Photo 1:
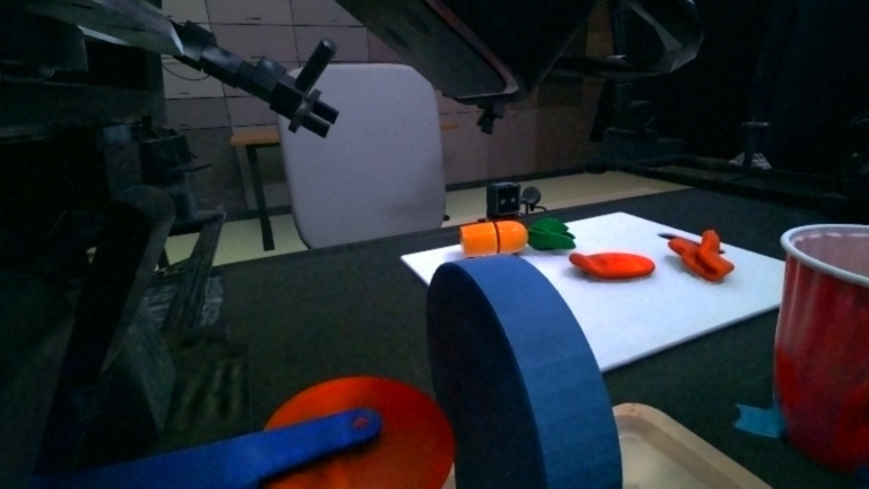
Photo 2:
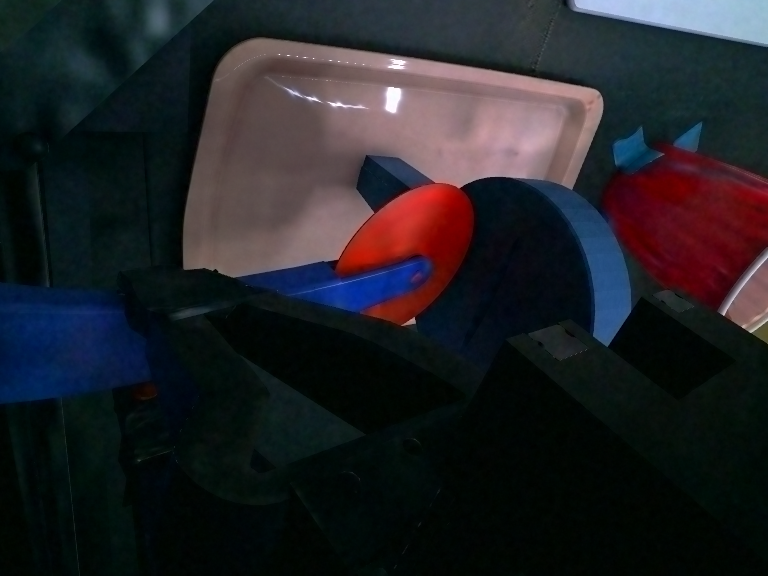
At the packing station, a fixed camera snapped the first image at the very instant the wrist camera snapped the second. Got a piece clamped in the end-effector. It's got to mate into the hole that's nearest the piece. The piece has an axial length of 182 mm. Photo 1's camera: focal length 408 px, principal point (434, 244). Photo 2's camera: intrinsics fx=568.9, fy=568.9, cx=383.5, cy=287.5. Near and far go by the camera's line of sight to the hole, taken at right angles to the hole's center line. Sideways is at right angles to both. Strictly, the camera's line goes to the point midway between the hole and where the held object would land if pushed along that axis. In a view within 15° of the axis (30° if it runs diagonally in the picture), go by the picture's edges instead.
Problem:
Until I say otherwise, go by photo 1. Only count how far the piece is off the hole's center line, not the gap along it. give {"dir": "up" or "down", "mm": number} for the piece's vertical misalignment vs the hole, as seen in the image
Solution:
{"dir": "down", "mm": 4}
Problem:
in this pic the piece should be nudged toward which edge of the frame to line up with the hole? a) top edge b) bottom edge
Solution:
a
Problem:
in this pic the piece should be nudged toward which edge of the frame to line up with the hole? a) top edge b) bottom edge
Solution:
a
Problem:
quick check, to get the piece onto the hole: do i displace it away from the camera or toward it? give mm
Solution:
toward the camera, 17 mm
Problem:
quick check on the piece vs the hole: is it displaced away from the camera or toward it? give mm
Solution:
away from the camera, 17 mm
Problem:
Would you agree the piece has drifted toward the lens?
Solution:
No
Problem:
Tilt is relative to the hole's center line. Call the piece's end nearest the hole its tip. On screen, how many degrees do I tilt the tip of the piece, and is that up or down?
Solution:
5°, up
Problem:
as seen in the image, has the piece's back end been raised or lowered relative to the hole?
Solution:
it's been raised.
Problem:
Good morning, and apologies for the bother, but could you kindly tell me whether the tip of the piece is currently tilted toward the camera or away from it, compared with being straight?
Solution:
Away
